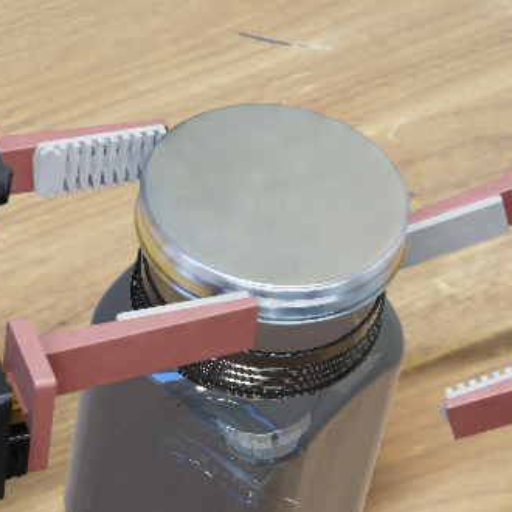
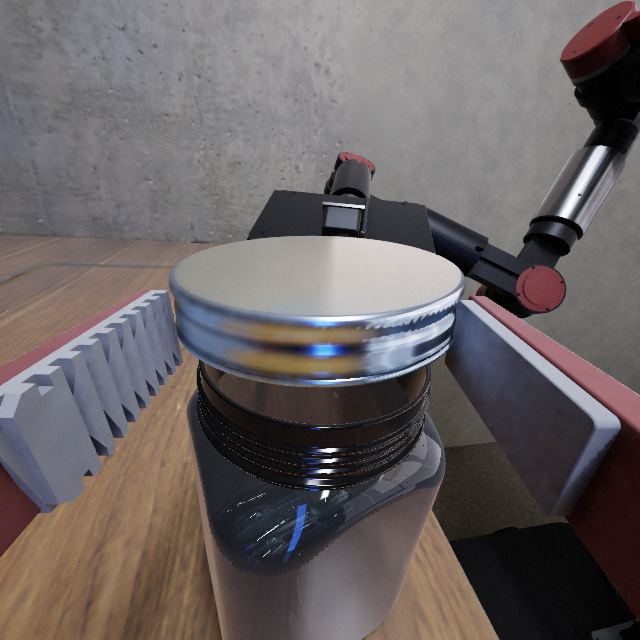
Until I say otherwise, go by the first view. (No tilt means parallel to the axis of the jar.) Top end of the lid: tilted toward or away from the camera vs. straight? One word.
away
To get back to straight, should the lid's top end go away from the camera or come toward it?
Toward
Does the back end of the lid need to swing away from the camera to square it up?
No
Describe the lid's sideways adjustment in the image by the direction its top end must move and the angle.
Right, 2°
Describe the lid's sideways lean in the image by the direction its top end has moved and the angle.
Left, 2°
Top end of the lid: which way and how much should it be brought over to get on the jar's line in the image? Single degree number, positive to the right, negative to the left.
2°
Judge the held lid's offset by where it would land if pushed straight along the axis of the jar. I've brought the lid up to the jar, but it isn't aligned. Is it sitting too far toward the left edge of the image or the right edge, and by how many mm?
The left edge, 1.0 mm
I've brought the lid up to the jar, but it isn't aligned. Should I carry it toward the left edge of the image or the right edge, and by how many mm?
The right edge, 1.0 mm
